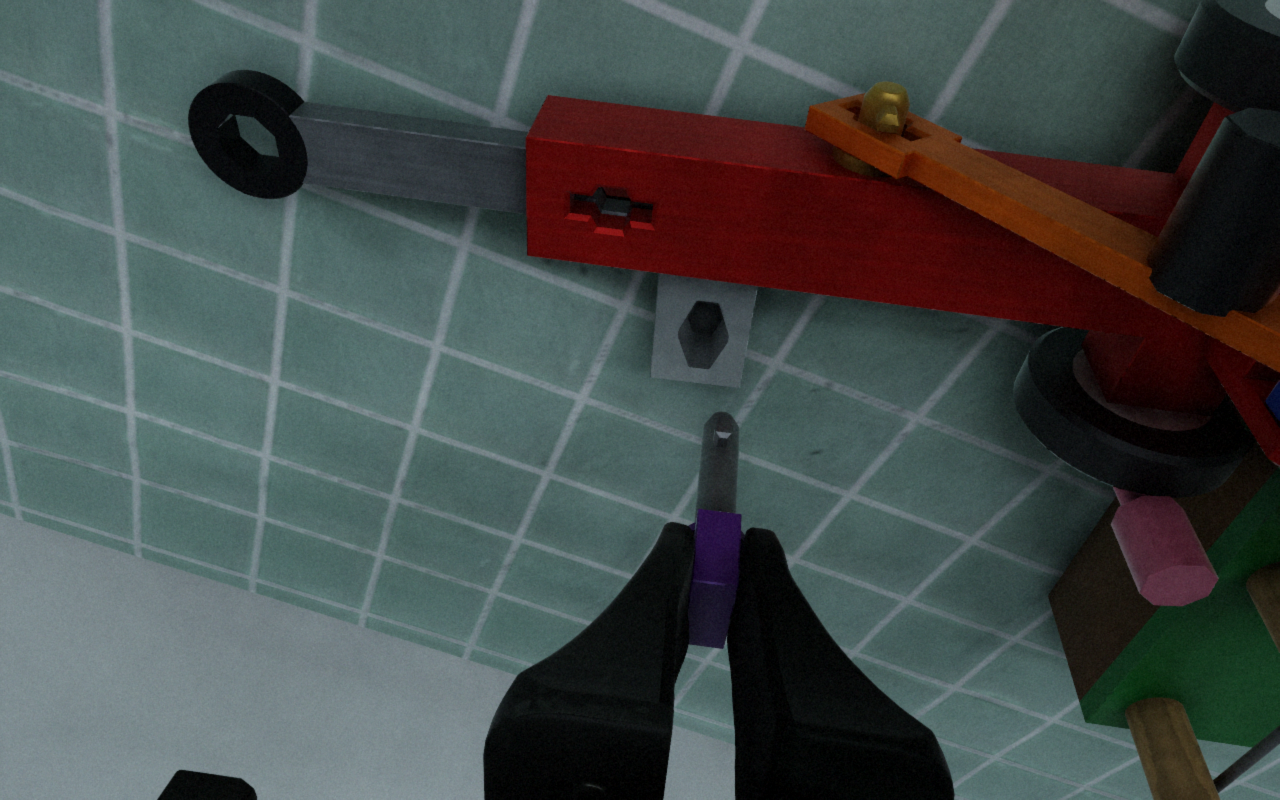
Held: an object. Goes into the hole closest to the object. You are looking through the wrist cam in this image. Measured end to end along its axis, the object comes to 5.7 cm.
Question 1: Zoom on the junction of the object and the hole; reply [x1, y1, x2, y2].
[510, 290, 920, 700]
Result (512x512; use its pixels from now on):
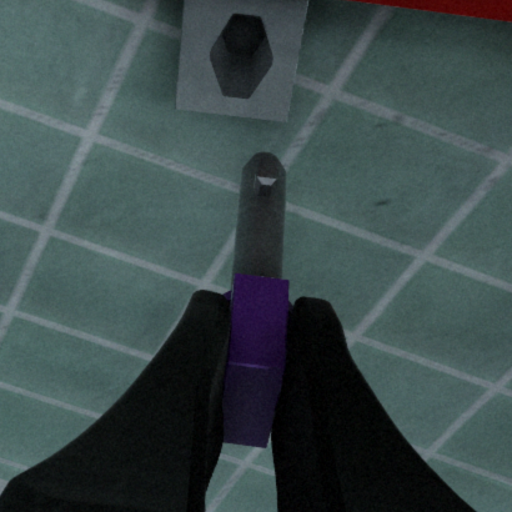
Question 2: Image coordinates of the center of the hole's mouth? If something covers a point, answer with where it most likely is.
(241, 57)
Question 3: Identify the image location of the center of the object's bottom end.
(265, 157)
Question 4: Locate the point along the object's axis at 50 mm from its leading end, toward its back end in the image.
(250, 372)
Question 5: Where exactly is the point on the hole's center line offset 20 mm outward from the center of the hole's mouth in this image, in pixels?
(234, 122)
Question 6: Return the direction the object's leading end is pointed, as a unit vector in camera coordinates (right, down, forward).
[0.12, -0.70, 0.71]
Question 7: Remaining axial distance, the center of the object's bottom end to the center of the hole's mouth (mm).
12.0 mm
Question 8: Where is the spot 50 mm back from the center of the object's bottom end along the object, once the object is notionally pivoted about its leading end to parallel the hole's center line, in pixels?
(251, 363)
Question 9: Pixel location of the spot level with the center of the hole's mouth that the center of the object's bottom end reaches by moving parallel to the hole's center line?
(267, 118)
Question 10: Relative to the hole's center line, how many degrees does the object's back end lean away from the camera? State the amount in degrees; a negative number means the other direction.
3
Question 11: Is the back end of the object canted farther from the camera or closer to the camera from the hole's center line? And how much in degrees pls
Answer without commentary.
farther, 3°
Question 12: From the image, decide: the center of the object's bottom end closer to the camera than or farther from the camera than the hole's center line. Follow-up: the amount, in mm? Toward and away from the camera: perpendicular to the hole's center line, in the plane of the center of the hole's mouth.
farther, 15.1 mm
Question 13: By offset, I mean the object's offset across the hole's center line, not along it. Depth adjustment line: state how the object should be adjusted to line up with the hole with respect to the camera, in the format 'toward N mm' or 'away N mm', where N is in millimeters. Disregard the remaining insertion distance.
toward 15.1 mm
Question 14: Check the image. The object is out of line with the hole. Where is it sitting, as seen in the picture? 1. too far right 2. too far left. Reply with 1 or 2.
1
